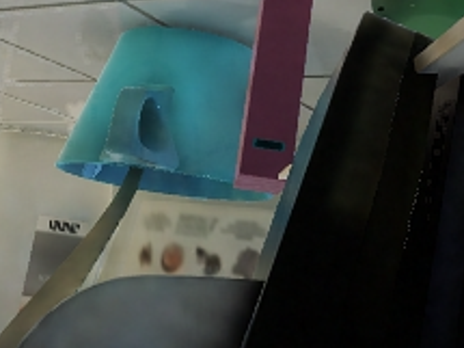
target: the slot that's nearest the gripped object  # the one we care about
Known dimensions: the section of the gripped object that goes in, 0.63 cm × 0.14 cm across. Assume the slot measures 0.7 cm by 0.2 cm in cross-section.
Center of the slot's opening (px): [268, 144]
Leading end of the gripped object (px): [291, 176]
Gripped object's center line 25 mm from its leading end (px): [301, 168]
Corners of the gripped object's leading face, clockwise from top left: [278, 174], [303, 172], [303, 178], [278, 179]
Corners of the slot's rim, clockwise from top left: [256, 138], [282, 142], [281, 150], [255, 146]
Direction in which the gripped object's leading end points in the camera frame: [-0.07, 0.26, 0.96]
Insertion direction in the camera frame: [-0.10, 0.31, 0.94]

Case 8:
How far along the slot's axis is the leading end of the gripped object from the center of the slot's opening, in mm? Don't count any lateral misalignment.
Hard to tell from nearly end-on: probably 0 to 16 mm. A look from the side would settle it.
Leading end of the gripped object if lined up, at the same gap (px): [271, 140]
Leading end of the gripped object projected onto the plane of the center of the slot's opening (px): [287, 179]

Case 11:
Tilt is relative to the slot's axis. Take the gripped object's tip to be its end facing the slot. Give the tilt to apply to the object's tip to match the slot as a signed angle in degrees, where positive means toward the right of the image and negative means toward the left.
-2°

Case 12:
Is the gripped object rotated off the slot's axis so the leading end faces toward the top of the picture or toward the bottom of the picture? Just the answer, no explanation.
Up

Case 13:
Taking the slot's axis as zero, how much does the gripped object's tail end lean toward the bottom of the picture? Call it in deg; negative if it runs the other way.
3

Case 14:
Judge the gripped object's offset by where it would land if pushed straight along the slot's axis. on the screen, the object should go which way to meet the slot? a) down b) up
b

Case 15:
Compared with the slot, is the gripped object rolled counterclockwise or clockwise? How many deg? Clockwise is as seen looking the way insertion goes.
12° counterclockwise
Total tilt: 4°
